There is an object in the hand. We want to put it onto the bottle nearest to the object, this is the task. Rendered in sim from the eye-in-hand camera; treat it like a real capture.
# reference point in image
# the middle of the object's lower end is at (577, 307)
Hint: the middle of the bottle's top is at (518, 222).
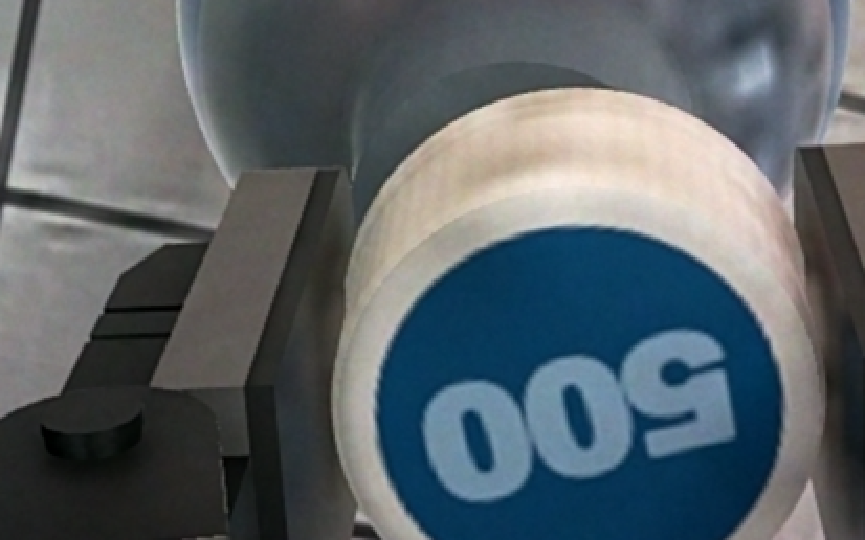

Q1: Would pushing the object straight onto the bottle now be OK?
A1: Not yet. Swing the object's back end 2.2° to the far side, pivoting on its leading end. Shift the object 4 mm left. Then guide it straight on.
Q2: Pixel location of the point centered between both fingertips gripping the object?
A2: (578, 326)
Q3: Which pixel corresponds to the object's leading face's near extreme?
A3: (571, 87)
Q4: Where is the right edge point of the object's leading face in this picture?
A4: (808, 300)
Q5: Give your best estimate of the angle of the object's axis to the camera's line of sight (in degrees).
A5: 22.7°
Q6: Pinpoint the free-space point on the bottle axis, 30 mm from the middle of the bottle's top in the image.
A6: (519, 411)
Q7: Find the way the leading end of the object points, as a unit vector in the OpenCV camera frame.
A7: [-0.04, -0.30, 0.95]
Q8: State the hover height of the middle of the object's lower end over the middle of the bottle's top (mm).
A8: 15 mm
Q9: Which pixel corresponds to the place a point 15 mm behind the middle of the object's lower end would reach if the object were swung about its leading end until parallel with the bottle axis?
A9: (584, 410)
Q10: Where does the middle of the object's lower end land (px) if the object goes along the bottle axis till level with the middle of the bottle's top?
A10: (572, 221)
